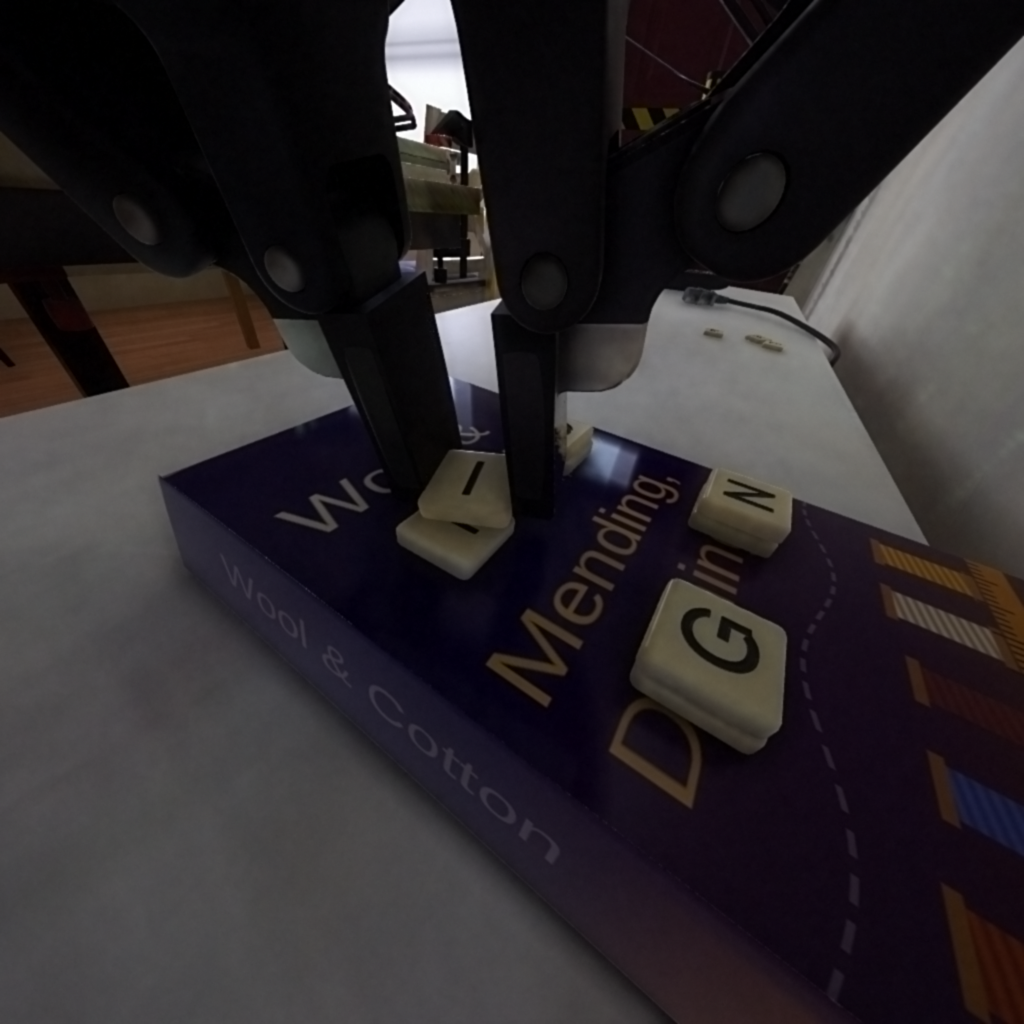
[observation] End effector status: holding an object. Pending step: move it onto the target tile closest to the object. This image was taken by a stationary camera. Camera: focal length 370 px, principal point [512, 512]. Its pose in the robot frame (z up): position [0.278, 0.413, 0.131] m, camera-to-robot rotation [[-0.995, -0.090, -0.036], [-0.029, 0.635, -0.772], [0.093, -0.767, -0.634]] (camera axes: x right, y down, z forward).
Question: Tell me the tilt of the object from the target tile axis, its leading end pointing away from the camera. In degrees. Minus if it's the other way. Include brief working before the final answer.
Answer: If it were straight, the object would be seen about 53° from end-on
It's seen about 48° from end-on
Its rear end leans 53 - 48 = 5° nearer to the camera, so its leading end points further from the camera
Final answer: +5

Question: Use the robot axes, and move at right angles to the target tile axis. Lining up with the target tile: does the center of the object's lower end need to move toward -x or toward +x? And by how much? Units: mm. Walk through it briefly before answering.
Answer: Move to the right ≈ -3.9 mm, along [-0.99, -0.11, 0.00]
Move further from the camera ≈ -5.3 mm, along [0.11, -0.99, 0.00]
x: -3.9 × -0.99 + -5.3 × 0.11 = 3.3 mm
Final answer: 3.3 mm +x

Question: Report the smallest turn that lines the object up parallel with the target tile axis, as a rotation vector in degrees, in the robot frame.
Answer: [6, -9, 0]

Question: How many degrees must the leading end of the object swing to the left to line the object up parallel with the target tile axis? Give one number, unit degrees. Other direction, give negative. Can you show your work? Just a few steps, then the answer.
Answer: Leading end at [476, 492]
10 mm back along its center line: [469, 456]
If it were straight, that would be at [477, 453]
The difference has a component of 8.1 px to the left
At about 4.94 px/mm, that's 8.1 / 4.94 = 1.6 mm
Its rear end leans asin(1.6 / 10) = 9° that way, so its leading end points to the right
Final answer: +9

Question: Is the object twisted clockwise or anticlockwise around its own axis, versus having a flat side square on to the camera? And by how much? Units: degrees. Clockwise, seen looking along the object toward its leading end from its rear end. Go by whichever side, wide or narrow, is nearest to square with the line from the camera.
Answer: 24° clockwise

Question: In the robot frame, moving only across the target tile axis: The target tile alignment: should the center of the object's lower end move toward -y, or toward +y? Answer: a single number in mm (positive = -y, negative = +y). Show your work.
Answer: Move to the right ≈ -3.9 mm, along [-0.99, -0.11, 0.00]
Move further from the camera ≈ -5.3 mm, along [0.11, -0.99, 0.00]
y: -3.9 × -0.11 + -5.3 × -0.99 = 5.7 mm
Final answer: -5.7

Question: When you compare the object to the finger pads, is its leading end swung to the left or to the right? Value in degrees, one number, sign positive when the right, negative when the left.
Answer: 0

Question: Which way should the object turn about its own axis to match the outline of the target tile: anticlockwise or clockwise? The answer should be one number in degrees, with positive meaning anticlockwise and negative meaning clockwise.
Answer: -18

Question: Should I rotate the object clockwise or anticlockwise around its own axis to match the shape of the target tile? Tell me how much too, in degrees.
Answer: 18° clockwise

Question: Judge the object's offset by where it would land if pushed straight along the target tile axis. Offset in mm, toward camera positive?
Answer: -5.3 mm
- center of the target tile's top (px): [457, 521]
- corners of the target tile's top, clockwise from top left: [391, 527], [450, 484], [518, 516], [466, 569]
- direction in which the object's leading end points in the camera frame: [0.06, 0.70, 0.71]
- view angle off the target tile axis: 49°
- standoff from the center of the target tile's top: 4.0 mm
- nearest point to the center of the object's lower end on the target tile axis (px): [457, 507]
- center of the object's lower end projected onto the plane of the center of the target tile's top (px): [475, 506]
